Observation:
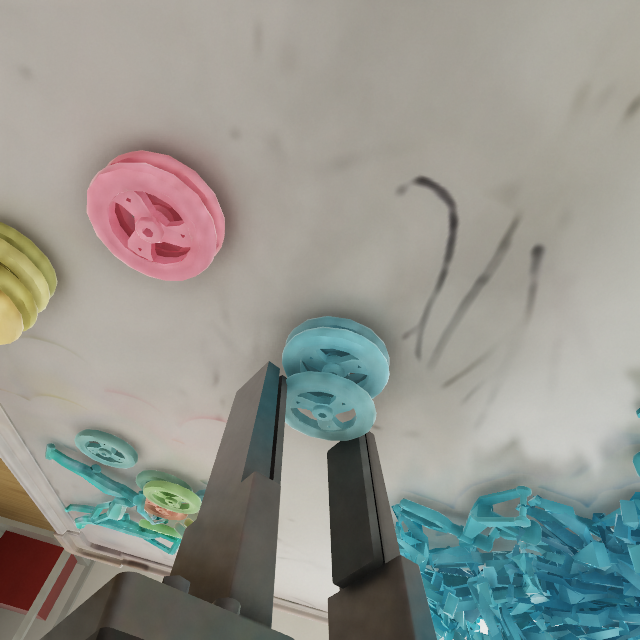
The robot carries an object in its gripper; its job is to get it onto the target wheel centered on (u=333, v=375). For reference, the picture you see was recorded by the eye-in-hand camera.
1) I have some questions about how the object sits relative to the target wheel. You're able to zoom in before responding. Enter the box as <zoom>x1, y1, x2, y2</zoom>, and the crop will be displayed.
<zoom>220, 260, 440, 480</zoom>
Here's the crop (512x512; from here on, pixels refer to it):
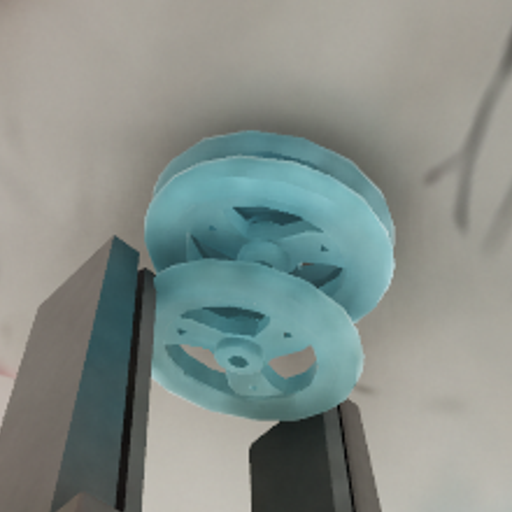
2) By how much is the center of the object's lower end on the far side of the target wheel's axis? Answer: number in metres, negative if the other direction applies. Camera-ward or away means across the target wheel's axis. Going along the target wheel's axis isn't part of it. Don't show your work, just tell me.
0.0124
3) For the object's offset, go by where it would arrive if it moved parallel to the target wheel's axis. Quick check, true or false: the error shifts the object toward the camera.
False
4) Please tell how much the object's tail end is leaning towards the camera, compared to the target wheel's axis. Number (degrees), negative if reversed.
1
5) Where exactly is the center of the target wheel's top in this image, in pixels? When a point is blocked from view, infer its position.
(263, 267)
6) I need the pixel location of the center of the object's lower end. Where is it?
(245, 329)
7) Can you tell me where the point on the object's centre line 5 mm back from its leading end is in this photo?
(238, 361)
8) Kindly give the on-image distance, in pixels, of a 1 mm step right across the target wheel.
8.4
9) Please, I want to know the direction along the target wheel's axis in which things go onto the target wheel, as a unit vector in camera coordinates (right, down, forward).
[0.20, -0.69, 0.69]
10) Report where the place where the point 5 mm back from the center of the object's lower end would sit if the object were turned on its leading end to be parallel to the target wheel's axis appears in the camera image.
(238, 362)
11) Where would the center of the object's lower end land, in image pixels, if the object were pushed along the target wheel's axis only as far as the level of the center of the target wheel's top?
(246, 324)
